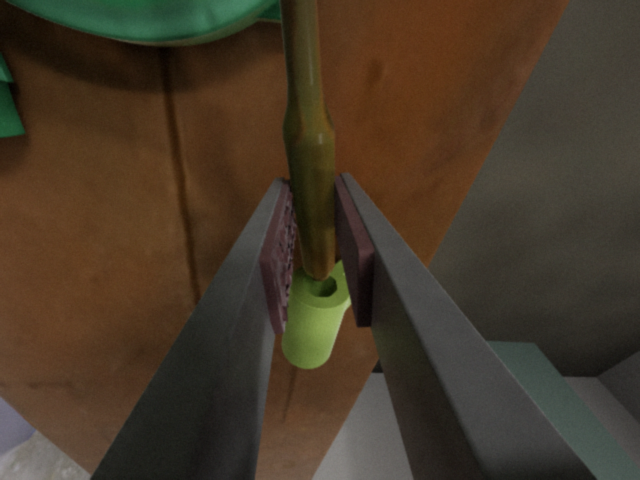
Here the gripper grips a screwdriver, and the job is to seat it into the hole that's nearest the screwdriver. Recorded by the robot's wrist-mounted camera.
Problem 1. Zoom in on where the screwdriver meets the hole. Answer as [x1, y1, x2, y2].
[280, 140, 460, 320]
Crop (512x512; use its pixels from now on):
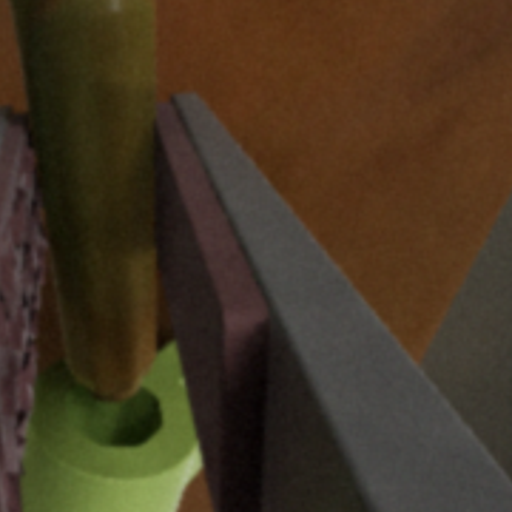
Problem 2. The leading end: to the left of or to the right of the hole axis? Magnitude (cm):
Left, 0.11 cm
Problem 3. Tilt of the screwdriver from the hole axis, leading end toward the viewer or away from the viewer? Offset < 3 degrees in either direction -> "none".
Away
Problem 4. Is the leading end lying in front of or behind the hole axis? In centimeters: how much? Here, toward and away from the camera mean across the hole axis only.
Behind, 0.47 cm
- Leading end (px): (113, 384)
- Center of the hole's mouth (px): (114, 409)
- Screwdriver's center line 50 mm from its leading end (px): (93, 130)
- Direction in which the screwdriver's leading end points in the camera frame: [0.05, 0.72, 0.69]
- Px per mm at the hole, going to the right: 6.0
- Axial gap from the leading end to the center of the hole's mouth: 0.12 cm
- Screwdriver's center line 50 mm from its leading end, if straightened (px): (172, 108)
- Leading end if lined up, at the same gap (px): (115, 404)
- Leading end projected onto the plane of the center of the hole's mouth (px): (112, 389)
